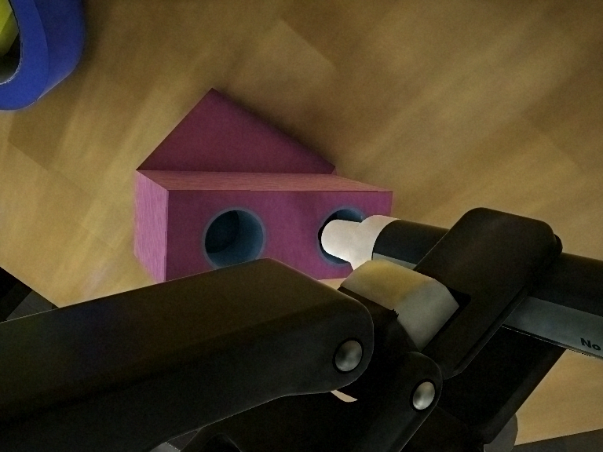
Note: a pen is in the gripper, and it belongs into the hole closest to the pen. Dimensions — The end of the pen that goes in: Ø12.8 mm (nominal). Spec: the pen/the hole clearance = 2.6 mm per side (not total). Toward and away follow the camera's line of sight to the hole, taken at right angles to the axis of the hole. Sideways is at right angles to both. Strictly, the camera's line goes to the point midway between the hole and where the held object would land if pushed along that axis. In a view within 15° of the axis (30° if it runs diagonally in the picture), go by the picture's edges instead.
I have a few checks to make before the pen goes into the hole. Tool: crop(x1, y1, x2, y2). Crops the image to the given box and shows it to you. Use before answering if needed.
crop(210, 90, 460, 340)
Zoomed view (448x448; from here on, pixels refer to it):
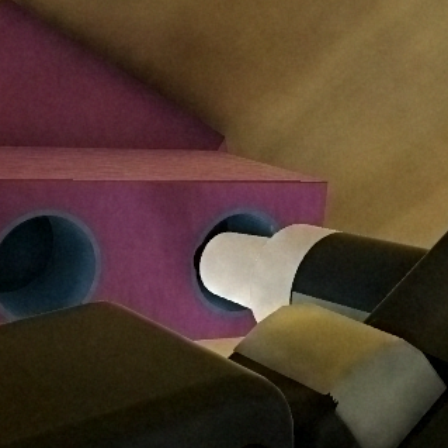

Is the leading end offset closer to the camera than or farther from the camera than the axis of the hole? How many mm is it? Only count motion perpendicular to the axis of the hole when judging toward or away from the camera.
12.0 mm closer

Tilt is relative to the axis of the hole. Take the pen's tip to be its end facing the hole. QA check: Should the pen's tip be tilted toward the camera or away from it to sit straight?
The tip should be tilted 8.2° away from the camera.

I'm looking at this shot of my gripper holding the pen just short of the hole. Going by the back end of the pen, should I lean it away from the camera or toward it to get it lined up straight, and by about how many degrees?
Toward the camera, 8.2°

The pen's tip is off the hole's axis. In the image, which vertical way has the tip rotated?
Down

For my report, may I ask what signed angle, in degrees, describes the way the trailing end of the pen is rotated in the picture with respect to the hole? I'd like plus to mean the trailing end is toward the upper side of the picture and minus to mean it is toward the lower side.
+6.3°

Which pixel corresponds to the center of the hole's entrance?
(240, 262)

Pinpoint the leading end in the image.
(201, 257)

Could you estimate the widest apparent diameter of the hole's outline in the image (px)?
100

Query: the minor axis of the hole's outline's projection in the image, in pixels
83

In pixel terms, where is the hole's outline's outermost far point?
(277, 280)

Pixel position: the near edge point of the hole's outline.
(201, 244)

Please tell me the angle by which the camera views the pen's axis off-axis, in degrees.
40.4

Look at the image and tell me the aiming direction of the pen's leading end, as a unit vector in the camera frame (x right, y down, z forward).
[-0.60, -0.16, 0.79]

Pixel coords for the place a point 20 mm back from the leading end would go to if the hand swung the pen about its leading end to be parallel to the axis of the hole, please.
(264, 286)

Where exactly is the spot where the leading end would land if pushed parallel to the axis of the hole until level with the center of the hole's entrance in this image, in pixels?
(183, 248)
